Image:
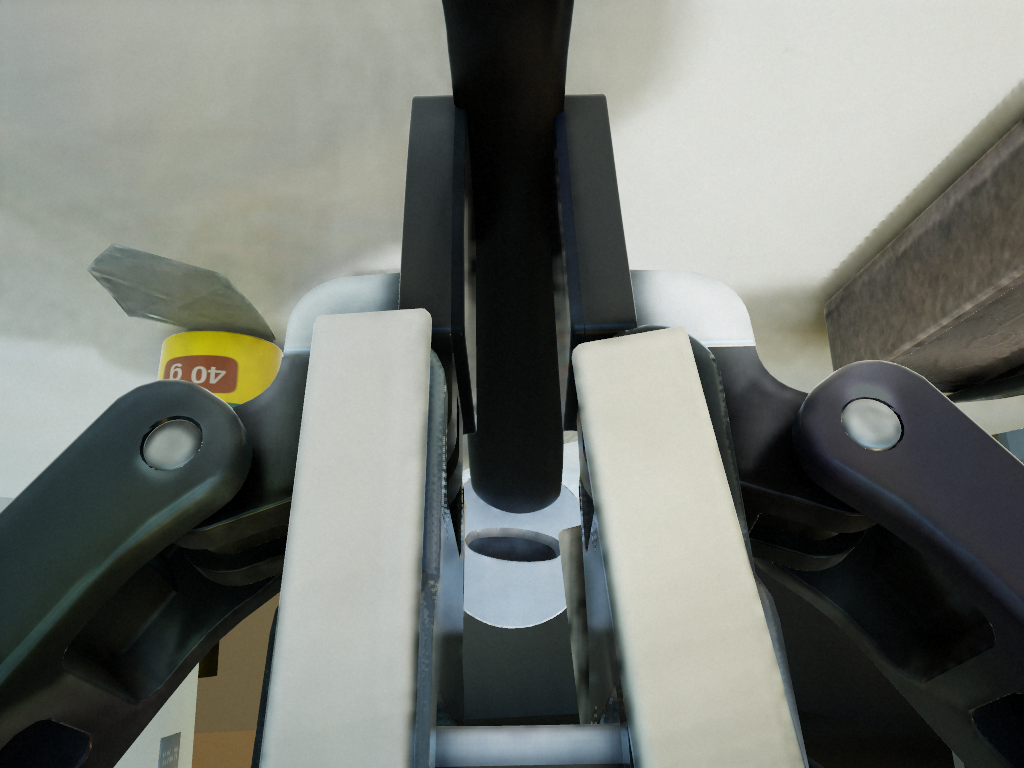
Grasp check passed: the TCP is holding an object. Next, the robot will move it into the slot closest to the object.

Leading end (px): (515, 509)
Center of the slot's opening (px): (513, 544)
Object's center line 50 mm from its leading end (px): (517, 371)
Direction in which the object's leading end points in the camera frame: [0.00, 0.60, 0.80]
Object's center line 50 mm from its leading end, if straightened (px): (523, 466)
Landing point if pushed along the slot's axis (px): (514, 516)
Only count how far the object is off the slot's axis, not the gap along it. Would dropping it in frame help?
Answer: Yes
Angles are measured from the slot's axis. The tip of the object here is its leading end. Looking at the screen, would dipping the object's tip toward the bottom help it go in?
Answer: No
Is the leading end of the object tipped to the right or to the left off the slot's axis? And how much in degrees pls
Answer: Right, 1.1°
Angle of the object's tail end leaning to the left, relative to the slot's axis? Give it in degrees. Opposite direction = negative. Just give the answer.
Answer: 1.1
